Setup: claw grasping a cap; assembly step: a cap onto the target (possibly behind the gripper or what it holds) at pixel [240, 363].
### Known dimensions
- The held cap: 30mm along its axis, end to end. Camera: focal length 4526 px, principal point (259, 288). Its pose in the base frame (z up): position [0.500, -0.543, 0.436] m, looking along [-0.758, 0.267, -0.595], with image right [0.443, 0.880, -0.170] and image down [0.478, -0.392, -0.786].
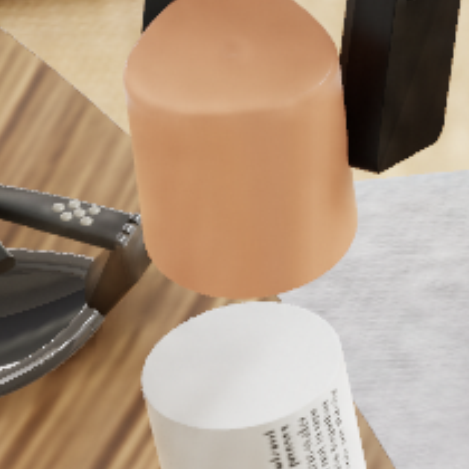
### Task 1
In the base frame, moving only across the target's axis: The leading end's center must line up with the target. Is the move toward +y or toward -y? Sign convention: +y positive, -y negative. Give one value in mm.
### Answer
-4

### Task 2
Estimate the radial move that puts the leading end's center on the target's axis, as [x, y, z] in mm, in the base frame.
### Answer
[-3.4, -4.2, 0.0]

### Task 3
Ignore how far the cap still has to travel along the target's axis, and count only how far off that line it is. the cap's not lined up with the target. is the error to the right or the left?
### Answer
to the right

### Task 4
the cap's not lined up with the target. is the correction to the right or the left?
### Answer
to the left

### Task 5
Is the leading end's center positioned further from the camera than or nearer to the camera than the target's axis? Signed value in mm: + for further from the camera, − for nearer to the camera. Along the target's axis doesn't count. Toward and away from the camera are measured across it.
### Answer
-2

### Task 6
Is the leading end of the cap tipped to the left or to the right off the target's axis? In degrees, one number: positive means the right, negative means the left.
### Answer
-4

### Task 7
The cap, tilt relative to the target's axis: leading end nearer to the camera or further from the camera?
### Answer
further

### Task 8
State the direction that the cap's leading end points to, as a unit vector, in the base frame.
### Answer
[-0.12, -0.03, -0.99]

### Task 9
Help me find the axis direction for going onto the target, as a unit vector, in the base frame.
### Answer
[0.00, 0.00, -1.00]
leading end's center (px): (250, 227)
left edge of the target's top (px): (140, 385)
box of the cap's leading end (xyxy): [144, 156, 358, 300]
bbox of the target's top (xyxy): [141, 301, 340, 429]
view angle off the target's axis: 53°
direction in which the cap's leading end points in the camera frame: [0.09, 0.74, 0.67]
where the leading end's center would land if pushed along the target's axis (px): (280, 363)
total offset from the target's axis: 5 mm
